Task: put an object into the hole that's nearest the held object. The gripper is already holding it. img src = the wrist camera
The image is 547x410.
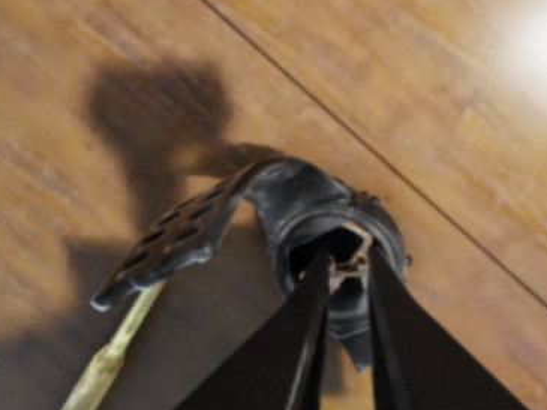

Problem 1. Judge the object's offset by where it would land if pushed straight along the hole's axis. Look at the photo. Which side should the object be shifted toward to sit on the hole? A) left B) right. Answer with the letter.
A
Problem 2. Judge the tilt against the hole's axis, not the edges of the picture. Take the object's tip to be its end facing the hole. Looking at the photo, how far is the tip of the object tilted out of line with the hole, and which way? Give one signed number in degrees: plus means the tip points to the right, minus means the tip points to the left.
-8.4°
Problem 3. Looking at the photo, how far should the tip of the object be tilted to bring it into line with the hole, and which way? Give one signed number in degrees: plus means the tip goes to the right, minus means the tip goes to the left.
8.4°
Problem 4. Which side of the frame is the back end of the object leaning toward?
Right
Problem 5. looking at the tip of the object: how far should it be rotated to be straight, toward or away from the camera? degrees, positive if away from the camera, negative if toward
+20.4°
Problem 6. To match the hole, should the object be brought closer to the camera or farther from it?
Farther
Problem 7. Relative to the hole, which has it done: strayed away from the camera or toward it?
toward
